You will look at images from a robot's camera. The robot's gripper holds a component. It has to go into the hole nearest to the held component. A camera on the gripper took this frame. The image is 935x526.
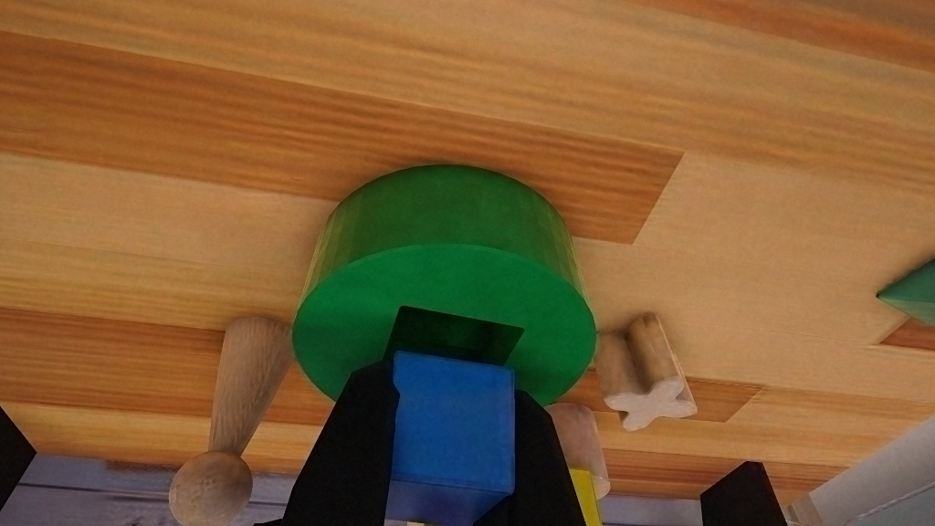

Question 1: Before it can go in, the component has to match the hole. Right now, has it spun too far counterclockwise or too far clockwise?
counterclockwise
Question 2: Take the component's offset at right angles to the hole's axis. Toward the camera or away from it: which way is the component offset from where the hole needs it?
Away
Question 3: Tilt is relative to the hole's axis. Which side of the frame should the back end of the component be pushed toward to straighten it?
Right
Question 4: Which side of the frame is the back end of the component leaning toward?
Left
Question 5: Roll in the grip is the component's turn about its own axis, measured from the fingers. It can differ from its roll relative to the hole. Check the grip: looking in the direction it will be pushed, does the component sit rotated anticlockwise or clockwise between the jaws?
It sits rotated anticlockwise between the jaws.
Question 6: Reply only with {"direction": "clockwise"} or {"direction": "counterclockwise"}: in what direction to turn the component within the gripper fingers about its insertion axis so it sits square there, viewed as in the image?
{"direction": "clockwise"}
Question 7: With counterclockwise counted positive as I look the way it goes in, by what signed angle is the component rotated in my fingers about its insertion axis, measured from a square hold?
6°
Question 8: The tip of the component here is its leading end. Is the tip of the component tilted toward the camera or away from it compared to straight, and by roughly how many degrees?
Toward the camera, 4°
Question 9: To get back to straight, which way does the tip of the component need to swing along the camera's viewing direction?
Away from the camera
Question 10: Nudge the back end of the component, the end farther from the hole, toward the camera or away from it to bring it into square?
Toward the camera
